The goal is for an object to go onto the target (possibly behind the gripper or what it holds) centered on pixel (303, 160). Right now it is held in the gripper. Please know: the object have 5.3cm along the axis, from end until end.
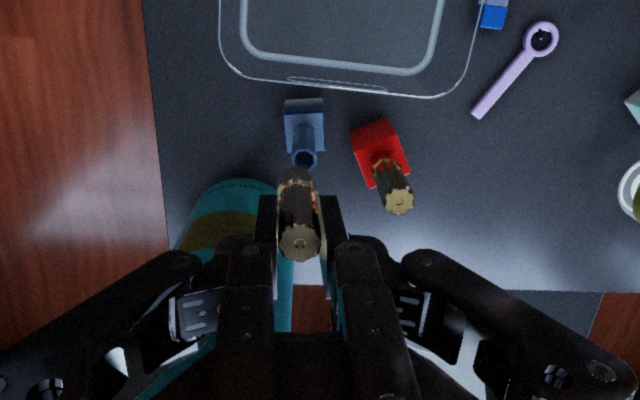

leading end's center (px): [295, 183]
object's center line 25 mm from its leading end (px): [297, 207]
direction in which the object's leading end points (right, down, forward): [-0.08, -0.43, 0.90]
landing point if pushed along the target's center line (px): [296, 161]
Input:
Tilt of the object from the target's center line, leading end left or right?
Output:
left
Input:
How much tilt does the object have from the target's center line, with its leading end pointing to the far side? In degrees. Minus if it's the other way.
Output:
0
